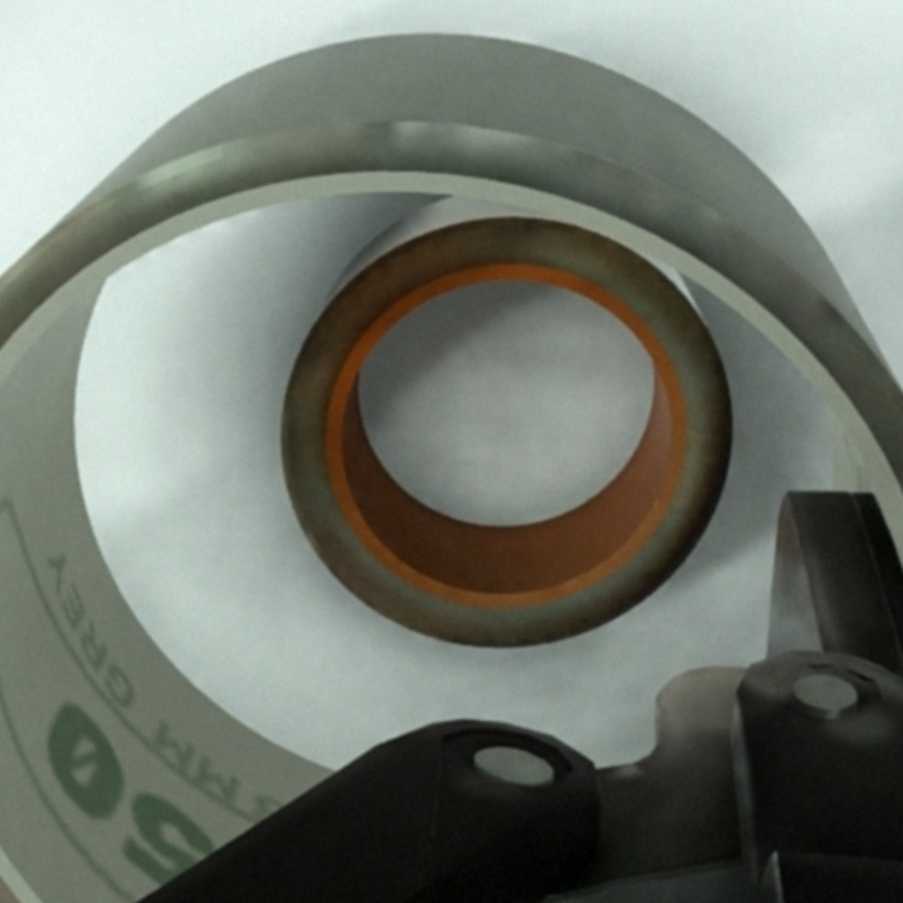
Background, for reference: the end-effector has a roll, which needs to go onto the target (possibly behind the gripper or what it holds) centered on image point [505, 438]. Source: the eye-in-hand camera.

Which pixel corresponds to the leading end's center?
[451, 459]
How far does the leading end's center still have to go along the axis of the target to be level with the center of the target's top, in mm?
Hard to tell when looking along the axis: roughly 6 to 28 mm. A side view would settle it.
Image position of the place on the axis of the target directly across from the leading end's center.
[505, 462]
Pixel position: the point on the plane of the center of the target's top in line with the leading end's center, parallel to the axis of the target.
[454, 435]
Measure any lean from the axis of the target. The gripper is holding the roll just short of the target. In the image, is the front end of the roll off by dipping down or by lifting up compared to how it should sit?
up
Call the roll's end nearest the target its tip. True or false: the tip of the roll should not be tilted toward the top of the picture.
True
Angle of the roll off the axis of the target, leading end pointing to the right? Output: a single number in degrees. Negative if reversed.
1
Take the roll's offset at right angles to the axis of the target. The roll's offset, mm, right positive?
-5 mm
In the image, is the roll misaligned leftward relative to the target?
Yes
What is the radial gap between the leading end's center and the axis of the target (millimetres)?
5 mm
